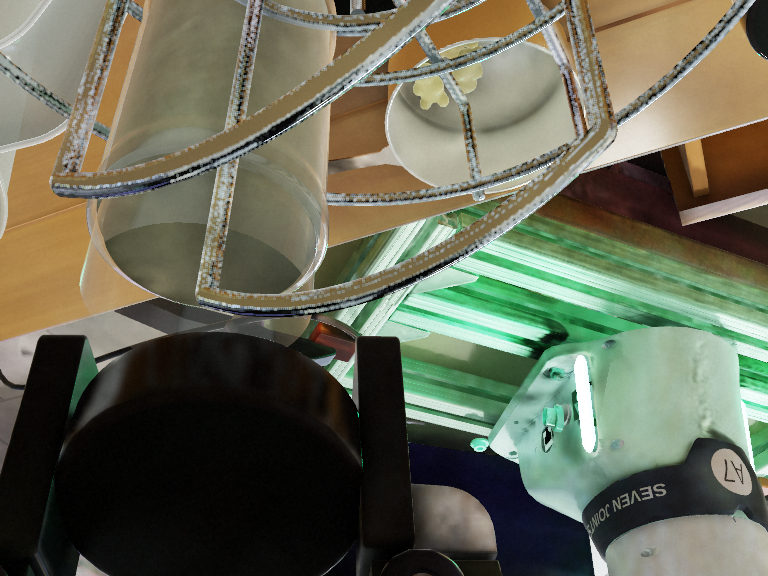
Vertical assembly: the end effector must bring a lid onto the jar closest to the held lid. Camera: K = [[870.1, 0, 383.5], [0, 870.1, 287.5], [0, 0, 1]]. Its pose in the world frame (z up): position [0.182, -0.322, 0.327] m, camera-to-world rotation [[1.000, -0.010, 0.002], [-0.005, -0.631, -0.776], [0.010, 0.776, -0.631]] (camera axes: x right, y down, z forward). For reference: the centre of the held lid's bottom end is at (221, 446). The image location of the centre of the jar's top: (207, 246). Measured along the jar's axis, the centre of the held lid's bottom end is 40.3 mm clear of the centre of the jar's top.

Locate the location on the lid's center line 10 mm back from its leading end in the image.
(214, 494)
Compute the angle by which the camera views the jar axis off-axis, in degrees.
49 degrees
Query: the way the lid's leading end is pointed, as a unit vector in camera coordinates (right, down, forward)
[-0.06, -0.55, 0.83]
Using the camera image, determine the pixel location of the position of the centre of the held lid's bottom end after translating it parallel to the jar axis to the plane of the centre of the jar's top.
(244, 251)
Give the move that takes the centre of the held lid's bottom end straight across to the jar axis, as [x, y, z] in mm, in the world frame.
[-6.7, 1.7, 0.0]
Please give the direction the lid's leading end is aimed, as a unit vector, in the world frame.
[-0.05, -0.30, -0.95]
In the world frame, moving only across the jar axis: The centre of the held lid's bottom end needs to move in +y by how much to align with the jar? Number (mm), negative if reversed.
1.7
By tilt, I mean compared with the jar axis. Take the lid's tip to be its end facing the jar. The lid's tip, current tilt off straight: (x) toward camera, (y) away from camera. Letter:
y
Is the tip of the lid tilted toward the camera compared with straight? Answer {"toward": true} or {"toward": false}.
{"toward": false}
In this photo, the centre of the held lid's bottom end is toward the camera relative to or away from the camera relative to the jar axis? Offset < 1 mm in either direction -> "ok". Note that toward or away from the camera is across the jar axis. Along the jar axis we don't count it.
ok
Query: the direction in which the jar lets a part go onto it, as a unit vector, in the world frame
[0.00, 0.00, -1.00]
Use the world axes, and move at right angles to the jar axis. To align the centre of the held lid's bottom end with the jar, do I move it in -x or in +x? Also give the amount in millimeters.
-x, 6.7 mm
